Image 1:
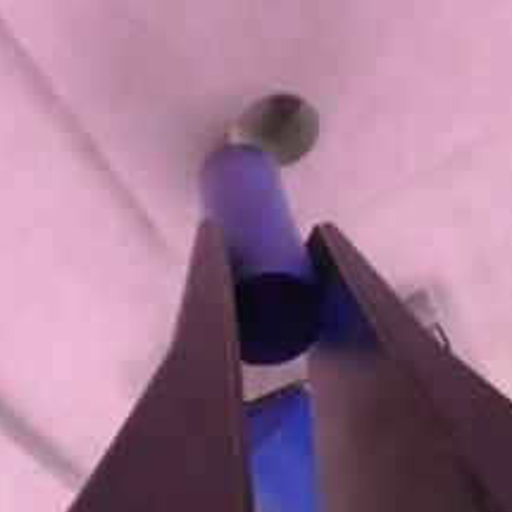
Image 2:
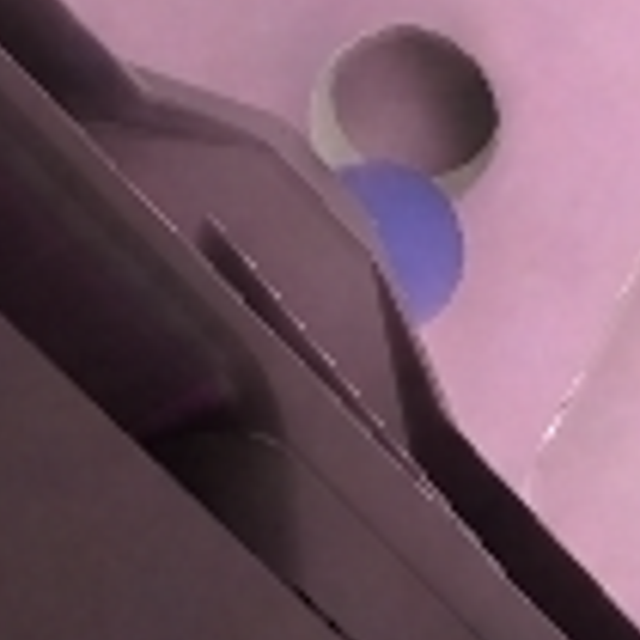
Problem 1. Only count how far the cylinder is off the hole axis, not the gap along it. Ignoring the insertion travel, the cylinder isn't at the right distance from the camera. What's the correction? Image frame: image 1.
Bring it closer to the camera.
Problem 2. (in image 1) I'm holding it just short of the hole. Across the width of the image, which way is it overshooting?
To the left.
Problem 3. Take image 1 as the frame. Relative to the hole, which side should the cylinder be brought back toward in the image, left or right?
Right
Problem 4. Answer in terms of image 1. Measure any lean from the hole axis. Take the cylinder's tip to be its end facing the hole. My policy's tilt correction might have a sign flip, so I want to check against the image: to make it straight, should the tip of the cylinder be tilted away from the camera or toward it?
The tip should be tilted toward the camera.
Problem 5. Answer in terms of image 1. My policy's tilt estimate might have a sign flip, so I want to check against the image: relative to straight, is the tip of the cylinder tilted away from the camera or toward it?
The tip is tilted away from the camera.
